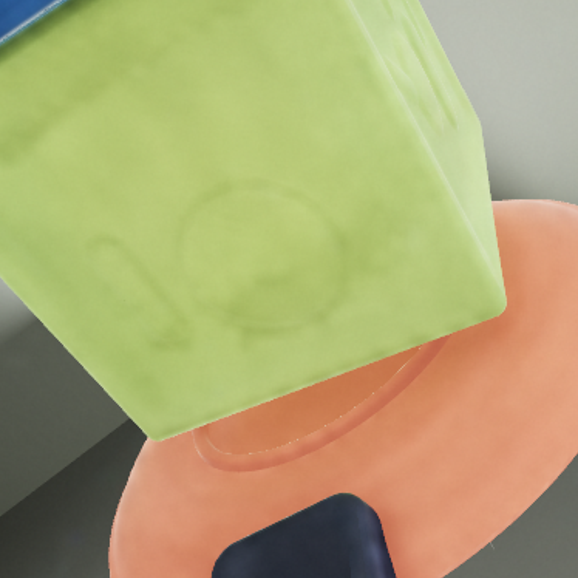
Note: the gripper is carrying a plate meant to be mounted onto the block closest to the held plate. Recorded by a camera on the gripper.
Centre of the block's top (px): (334, 272)
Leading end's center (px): (320, 339)
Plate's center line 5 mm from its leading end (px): (337, 362)
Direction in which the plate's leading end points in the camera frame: [-0.54, -0.77, -0.34]
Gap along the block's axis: 9.9 mm
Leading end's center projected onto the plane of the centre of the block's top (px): (289, 296)
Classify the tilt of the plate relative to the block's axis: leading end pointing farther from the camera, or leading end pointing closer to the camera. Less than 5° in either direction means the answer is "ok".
Farther
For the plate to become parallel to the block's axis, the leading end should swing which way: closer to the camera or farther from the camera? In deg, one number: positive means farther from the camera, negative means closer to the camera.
-7
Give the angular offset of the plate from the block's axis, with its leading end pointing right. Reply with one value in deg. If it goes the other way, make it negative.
-1
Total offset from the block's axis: 8.3 mm
